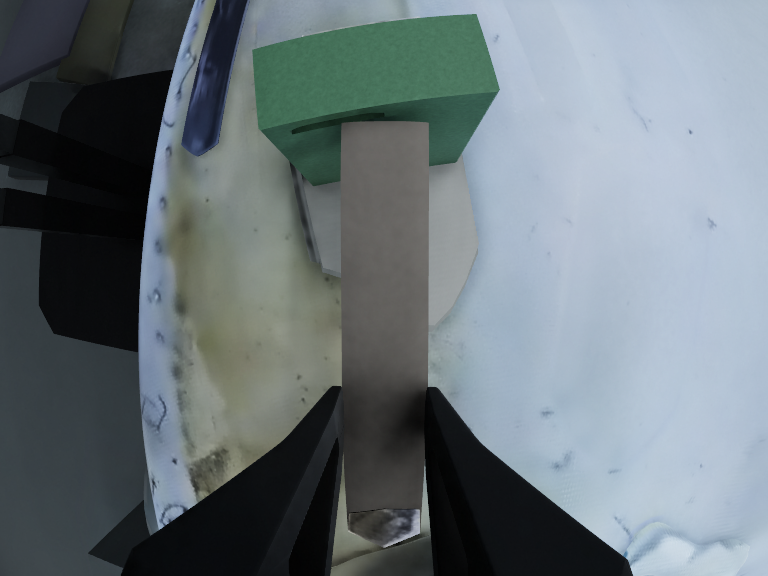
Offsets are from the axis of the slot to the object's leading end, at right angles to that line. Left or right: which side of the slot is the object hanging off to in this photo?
right
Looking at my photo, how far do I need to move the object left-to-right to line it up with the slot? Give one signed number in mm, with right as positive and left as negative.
-13.8 mm
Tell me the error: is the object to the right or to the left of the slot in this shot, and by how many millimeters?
To the right, 13.8 millimeters
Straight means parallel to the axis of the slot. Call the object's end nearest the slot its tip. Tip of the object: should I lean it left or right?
Left.
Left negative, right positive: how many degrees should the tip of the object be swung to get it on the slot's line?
-9.7°
